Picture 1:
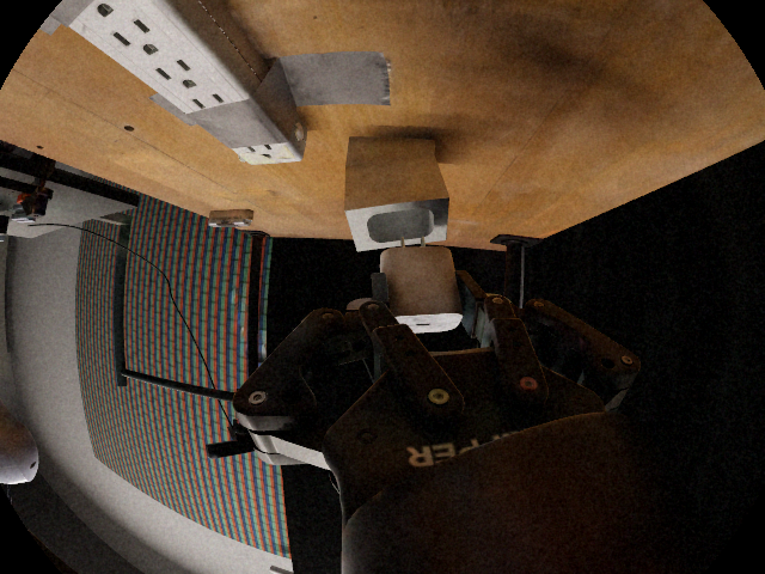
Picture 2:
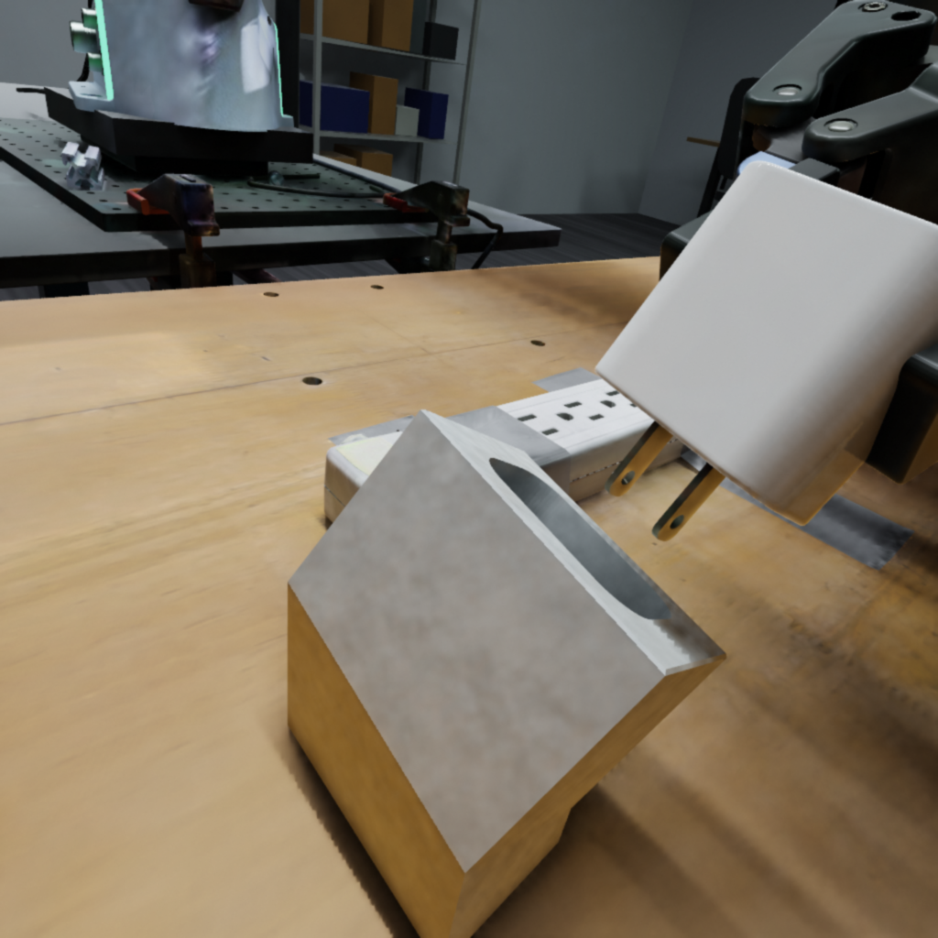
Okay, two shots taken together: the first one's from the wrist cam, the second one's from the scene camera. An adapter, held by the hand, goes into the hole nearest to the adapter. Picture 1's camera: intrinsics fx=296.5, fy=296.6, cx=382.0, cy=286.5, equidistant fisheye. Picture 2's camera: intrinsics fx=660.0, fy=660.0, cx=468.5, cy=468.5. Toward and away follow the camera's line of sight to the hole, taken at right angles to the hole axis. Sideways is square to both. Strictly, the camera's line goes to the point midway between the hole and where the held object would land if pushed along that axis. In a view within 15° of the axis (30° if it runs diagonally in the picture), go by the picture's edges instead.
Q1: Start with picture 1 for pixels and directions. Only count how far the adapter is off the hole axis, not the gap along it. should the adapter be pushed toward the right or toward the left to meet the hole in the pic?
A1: toward the left
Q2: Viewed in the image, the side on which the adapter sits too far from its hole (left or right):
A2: Right
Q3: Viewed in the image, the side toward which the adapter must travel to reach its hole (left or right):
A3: Left
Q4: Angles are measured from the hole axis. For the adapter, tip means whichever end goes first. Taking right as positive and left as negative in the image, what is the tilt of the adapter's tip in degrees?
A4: 2°
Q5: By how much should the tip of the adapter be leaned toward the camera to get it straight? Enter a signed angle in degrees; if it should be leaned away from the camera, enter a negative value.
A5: -3°
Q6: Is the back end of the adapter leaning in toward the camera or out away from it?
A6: away
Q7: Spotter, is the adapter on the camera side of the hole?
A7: No
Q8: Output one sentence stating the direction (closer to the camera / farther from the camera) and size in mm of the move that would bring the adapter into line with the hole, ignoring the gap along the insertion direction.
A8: Move it 2 mm closer to the camera.
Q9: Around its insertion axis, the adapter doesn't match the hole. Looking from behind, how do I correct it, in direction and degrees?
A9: Counter-clockwise by 8°
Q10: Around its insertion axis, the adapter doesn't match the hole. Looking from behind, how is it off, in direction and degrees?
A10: Clockwise by 8°
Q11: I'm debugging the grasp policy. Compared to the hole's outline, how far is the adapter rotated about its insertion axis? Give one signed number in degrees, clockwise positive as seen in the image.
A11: 8°
